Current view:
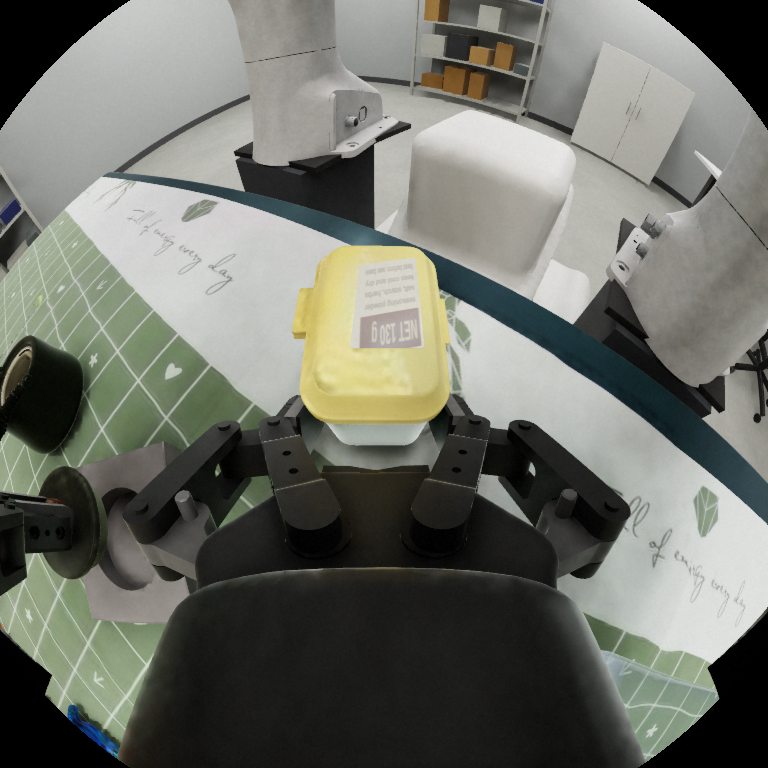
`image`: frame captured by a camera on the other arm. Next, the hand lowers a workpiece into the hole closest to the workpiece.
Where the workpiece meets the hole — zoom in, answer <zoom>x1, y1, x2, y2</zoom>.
<zoom>0, 400, 240, 640</zoom>
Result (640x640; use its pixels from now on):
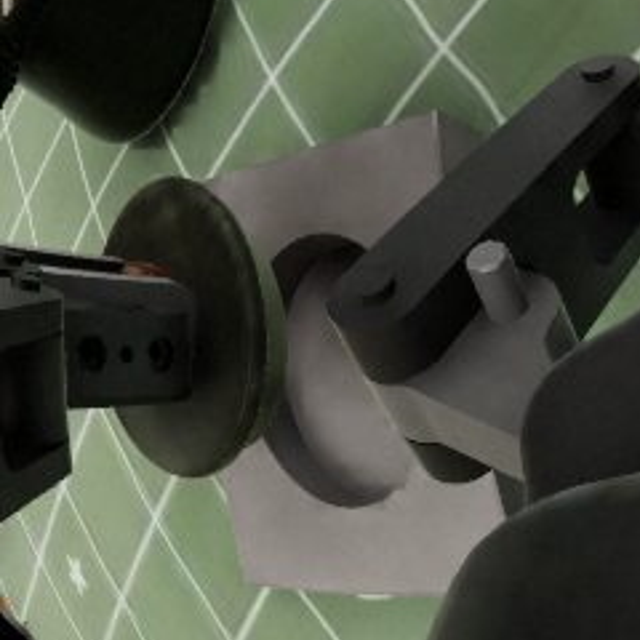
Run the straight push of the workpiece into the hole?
Not yet. Tilt the workpiece's tail end 2.5° away from the camera, pivoting on its leading end. Move the workpiece 5.8 mm down in the image and 8.4 mm toward the camera. Then guide it straight in.
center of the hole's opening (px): (325, 370)
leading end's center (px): (213, 332)
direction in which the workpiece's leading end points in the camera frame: [-0.06, 0.43, 0.90]
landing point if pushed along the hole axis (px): (301, 343)
